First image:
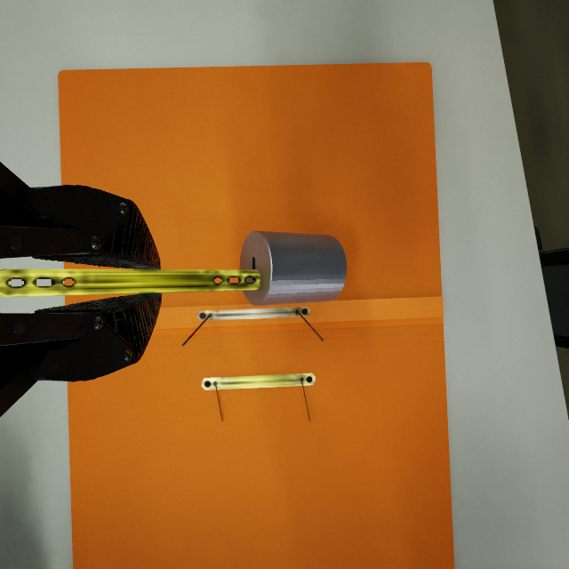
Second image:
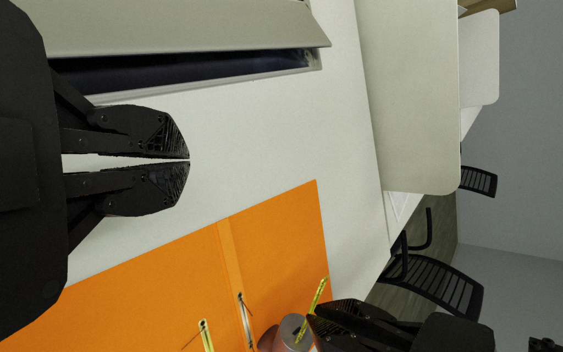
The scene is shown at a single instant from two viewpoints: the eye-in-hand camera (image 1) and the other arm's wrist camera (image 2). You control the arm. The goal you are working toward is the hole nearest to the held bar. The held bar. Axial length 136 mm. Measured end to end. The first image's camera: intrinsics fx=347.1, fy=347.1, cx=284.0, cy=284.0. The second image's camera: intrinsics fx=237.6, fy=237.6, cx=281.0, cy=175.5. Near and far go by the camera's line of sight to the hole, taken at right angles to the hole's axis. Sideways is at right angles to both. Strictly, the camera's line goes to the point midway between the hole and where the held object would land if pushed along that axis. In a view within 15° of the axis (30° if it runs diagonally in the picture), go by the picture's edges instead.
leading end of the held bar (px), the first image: [259, 280]
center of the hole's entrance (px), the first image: [253, 268]
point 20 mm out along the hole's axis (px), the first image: [226, 268]
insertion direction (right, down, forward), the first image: [0.87, -0.03, 0.50]
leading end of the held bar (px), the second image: [298, 340]
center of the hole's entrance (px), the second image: [297, 331]
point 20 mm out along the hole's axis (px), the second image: [300, 323]
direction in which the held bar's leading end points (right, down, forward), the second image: [-0.19, 0.85, 0.48]
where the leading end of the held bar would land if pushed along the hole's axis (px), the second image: [298, 341]
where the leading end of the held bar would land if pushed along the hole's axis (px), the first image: [260, 280]
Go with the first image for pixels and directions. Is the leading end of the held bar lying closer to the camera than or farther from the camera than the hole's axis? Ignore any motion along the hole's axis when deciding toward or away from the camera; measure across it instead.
closer
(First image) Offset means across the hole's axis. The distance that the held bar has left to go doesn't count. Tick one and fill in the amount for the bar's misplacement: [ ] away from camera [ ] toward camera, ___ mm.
Toward camera, 10.4 mm
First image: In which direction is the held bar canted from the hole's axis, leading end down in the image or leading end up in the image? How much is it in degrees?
down, 1°
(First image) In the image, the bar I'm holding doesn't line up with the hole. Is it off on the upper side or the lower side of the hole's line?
lower
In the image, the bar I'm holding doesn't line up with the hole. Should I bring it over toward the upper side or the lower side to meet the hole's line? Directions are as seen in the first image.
upper
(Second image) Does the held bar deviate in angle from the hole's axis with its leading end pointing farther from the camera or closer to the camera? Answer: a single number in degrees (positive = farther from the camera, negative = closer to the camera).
-1
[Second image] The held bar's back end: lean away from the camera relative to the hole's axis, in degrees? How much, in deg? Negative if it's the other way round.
+1
